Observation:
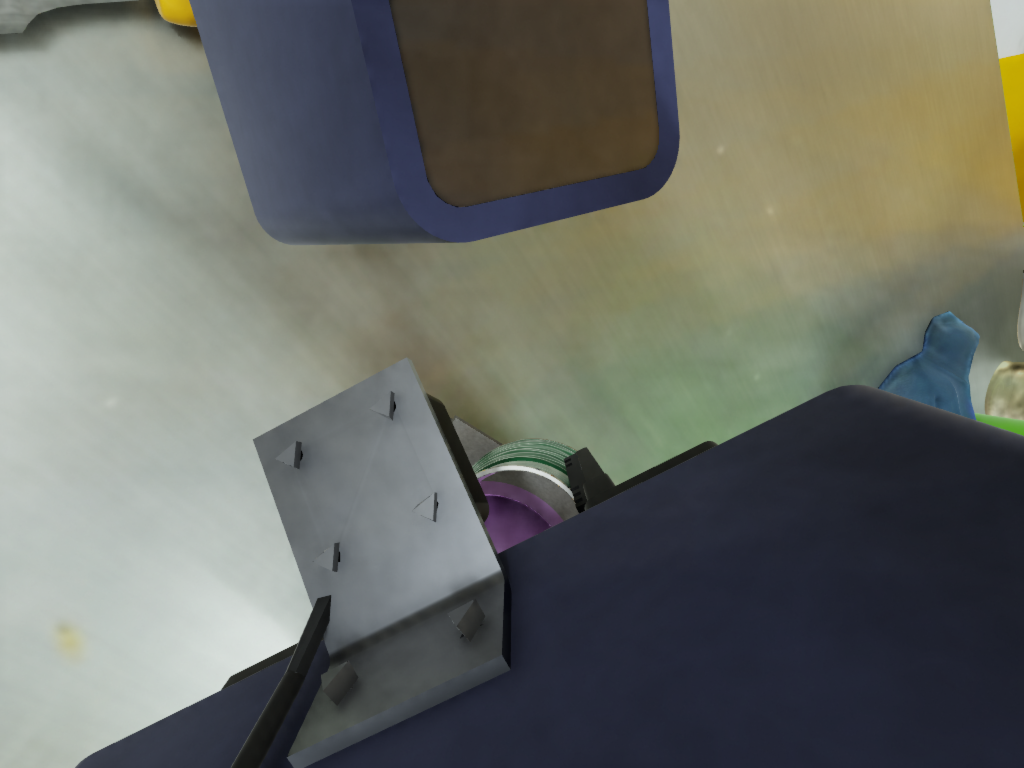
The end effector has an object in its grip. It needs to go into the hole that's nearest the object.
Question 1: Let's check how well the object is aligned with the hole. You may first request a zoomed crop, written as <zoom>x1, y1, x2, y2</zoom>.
<zoom>340, 288, 820, 768</zoom>
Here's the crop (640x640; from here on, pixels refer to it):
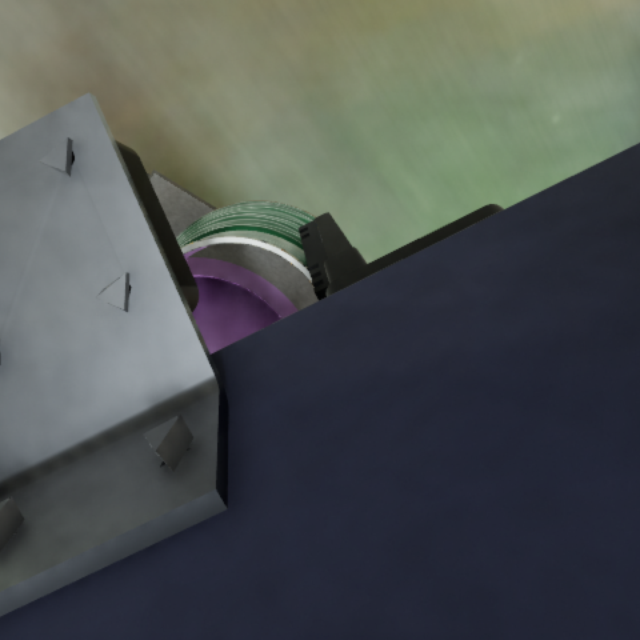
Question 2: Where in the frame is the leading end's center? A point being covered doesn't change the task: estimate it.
[259, 313]
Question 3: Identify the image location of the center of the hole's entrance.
[194, 389]
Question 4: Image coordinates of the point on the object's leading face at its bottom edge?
[261, 430]
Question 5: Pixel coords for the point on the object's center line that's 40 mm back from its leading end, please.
[240, 336]
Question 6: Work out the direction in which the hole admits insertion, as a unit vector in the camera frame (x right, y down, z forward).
[0.03, 0.21, 0.98]
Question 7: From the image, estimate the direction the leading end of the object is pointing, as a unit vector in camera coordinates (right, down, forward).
[0.14, 0.10, 0.99]
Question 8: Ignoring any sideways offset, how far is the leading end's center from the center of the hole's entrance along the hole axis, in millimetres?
Hard to tell when looking along the axis: roughly 0 to 18 mm. A side view would help.
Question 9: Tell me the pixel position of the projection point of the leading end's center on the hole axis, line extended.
[190, 394]
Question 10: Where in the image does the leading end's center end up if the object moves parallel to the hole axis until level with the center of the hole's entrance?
[259, 312]
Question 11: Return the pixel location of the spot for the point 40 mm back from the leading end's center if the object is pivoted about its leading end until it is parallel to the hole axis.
[261, 316]
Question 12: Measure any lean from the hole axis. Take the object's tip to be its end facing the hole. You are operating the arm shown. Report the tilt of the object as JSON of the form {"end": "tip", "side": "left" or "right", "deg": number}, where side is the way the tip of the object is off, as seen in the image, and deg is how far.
{"end": "tip", "side": "right", "deg": 6}
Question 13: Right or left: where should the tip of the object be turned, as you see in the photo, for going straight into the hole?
left
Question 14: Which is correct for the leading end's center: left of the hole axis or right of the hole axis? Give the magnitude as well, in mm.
right, 17.6 mm
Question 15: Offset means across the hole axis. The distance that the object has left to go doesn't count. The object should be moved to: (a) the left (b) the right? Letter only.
a
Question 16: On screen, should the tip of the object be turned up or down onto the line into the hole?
down
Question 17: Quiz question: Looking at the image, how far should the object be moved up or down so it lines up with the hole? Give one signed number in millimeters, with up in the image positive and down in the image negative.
-19.9 mm
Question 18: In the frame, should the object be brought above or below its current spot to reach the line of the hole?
Below
